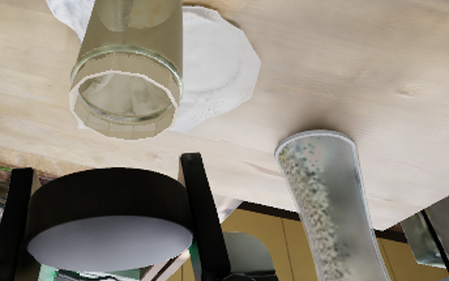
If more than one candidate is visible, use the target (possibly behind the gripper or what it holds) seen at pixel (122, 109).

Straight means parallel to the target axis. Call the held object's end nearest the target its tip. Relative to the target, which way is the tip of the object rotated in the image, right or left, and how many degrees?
Left, 11 degrees
